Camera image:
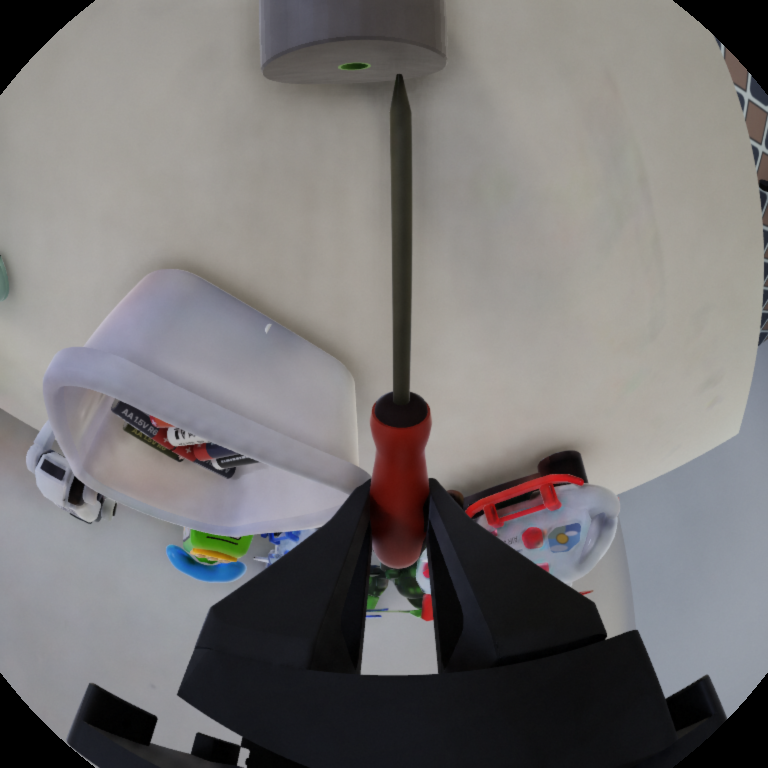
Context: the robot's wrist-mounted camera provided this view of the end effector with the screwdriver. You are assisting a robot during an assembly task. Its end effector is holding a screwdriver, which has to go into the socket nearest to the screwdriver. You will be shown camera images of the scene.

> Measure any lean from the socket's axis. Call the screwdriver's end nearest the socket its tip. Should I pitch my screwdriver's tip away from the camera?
No.
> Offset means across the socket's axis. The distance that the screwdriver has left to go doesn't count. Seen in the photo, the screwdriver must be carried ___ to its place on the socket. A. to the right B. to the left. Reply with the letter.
B
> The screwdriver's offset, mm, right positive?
7.9 mm
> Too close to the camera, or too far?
Too close.
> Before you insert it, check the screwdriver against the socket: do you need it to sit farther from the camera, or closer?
Farther
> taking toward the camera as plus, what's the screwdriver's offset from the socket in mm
+2.4 mm
